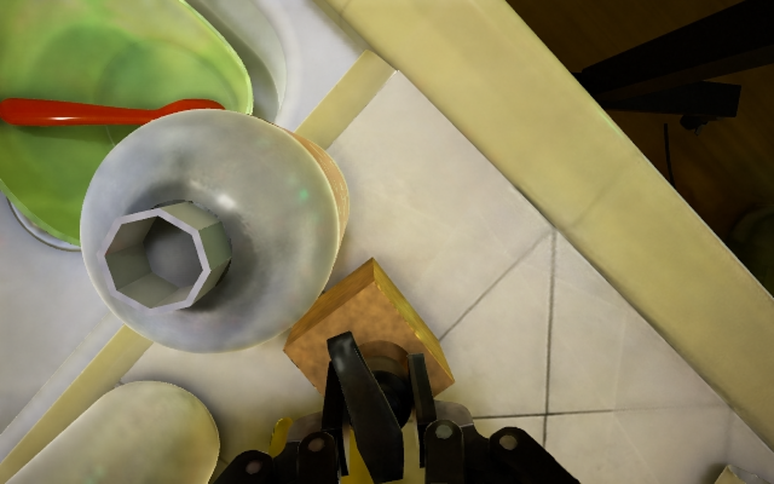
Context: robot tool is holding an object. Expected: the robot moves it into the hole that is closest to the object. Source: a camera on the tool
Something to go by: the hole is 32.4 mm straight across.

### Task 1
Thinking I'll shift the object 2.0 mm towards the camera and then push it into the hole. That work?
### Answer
Not yet. Tilt the object's tail end 9° away from the camera, pivoting on its leading end. Then make that move, and slide it straight in.
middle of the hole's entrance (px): (378,375)
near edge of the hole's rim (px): (376,340)
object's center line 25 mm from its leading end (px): (379,409)
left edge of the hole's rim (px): (340,378)
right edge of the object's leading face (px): (410,384)
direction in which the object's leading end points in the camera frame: [-0.03, -0.01, 1.00]
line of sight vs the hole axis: 27°
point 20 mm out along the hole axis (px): (379,399)
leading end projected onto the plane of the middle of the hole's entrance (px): (378,380)
